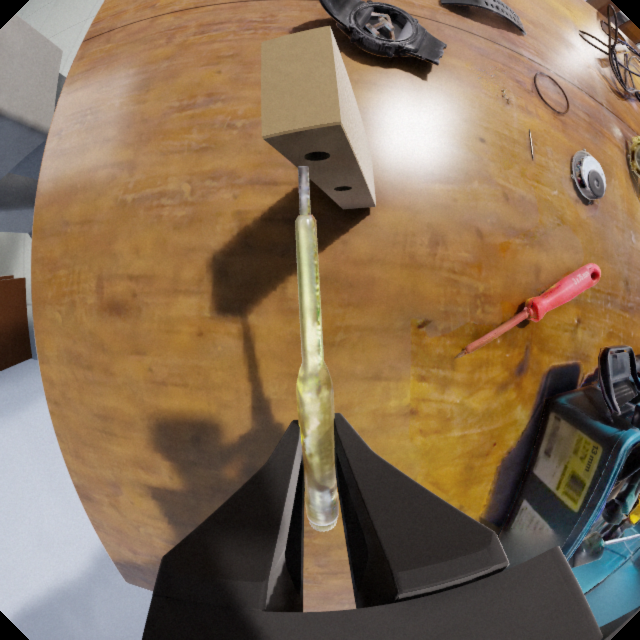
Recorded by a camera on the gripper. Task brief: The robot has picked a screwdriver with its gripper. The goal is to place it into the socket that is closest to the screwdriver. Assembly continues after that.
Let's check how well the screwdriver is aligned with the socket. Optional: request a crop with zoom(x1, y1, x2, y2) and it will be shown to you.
zoom(210, 140, 370, 300)
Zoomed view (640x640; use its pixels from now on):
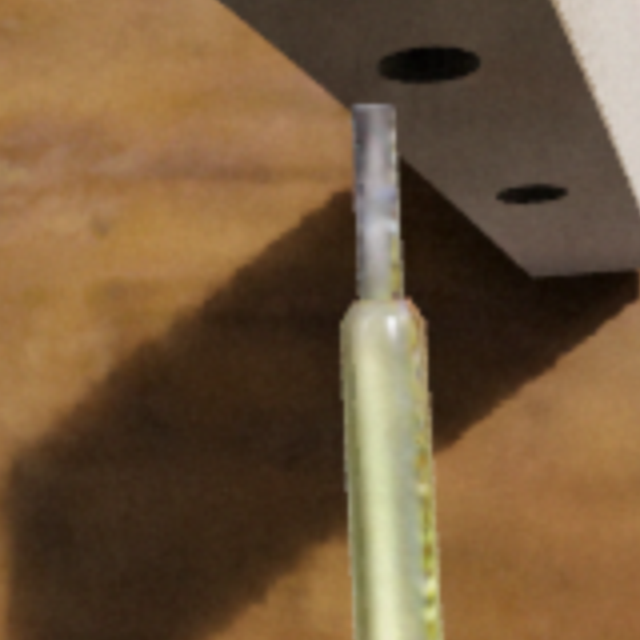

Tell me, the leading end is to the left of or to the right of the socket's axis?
left

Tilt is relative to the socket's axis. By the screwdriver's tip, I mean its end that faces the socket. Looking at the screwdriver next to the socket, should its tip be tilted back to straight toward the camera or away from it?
Its tip should be tilted back away from the camera.

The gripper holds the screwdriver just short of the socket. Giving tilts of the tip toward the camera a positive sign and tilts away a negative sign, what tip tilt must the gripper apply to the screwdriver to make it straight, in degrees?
-8°

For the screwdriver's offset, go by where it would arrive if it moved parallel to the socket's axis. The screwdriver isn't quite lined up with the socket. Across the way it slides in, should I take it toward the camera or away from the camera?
toward

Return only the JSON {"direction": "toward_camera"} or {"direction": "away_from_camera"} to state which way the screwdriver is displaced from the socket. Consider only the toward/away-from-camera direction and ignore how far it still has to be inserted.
{"direction": "away_from_camera"}
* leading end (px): (372, 105)
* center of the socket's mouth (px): (428, 65)
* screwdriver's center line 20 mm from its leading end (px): (385, 386)
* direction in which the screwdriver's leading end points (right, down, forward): [-0.04, -0.95, -0.31]
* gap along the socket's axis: 2.2 mm
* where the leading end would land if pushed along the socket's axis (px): (370, 76)
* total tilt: 8°
